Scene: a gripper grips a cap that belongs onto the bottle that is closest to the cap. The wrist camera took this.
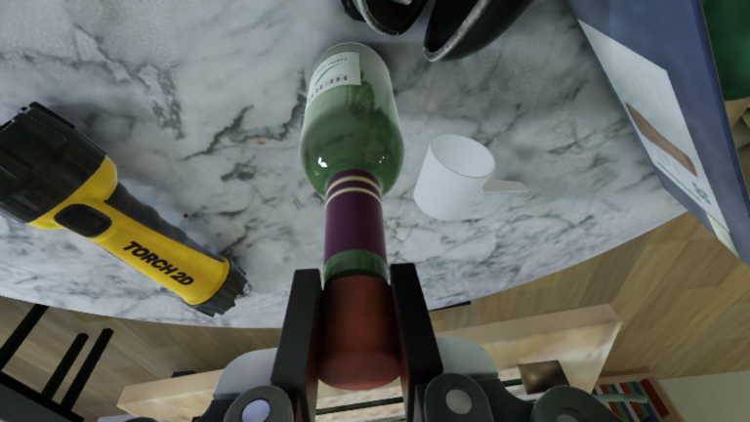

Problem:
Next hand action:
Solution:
Tilt the cap's tail end 3° away from the camera, pivoting on its leading end. Then guide it straight on.
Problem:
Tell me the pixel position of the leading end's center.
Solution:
(357, 300)
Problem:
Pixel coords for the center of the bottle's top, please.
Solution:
(356, 289)
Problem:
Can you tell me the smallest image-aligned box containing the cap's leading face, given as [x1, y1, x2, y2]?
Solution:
[318, 274, 396, 323]
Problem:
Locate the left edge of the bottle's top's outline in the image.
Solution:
(323, 290)
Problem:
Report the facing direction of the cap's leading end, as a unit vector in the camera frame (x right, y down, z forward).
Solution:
[-0.07, -0.63, 0.77]
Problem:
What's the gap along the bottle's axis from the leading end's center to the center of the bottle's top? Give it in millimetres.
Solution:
4.3 mm
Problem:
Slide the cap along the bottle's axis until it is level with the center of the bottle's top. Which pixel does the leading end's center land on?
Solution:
(357, 289)
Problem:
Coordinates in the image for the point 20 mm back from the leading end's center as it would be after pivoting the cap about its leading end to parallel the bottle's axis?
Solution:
(359, 366)
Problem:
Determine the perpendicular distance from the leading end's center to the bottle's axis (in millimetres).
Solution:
0.4 mm
